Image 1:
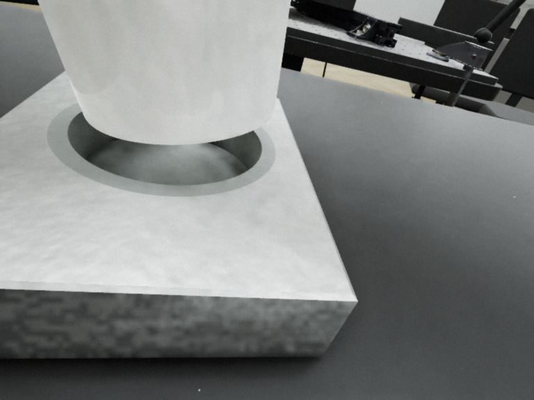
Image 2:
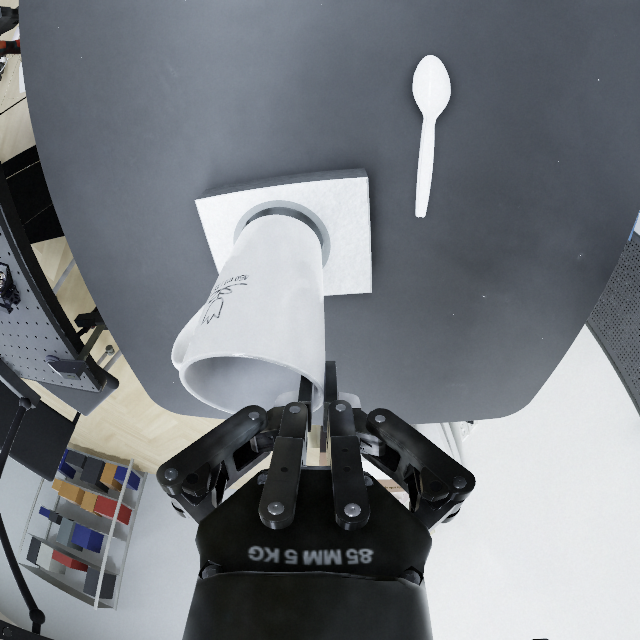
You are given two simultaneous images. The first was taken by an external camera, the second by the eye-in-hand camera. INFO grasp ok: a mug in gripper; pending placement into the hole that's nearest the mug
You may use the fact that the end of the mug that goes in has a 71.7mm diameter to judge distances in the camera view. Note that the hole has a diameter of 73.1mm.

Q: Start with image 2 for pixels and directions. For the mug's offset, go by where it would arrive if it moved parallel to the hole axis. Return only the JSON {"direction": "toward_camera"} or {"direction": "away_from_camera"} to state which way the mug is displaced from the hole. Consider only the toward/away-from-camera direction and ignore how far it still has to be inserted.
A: {"direction": "toward_camera"}

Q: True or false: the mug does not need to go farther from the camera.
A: False

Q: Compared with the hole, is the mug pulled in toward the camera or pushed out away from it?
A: Pulled in

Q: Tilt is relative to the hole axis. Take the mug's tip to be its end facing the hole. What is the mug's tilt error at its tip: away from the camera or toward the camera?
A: The tip is off by 9.3° toward the camera.

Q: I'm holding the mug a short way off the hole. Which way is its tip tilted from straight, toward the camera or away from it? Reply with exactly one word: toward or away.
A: toward
